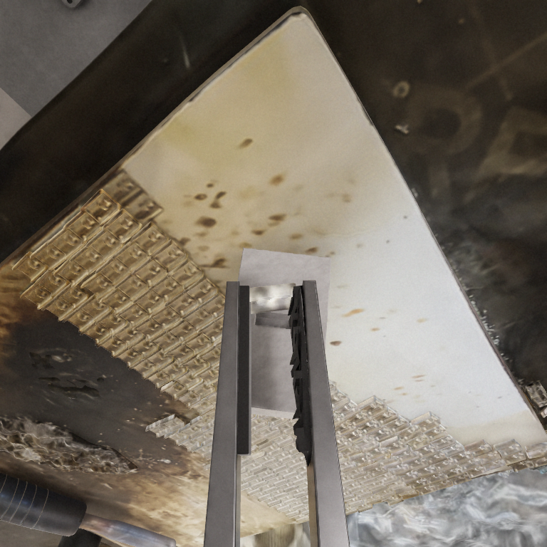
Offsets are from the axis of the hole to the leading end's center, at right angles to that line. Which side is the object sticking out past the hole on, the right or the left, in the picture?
left
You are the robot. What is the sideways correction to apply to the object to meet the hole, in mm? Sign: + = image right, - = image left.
+2.1 mm
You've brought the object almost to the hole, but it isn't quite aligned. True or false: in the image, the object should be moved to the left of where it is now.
False
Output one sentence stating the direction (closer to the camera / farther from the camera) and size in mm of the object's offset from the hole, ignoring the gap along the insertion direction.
The object is 6.4 mm closer to the camera.
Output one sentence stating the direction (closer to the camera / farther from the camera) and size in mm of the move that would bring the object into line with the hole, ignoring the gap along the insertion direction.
Move it 6.4 mm farther from the camera.
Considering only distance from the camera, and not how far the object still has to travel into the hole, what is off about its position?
It is too close to the camera
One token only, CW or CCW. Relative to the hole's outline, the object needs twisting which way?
CW
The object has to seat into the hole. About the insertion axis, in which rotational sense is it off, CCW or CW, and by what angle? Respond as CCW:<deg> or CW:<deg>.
CCW:14.4
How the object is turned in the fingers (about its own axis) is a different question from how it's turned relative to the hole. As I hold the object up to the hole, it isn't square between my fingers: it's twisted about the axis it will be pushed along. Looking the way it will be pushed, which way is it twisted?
Counterclockwise
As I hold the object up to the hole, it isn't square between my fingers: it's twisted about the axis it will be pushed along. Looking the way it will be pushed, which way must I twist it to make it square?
Clockwise
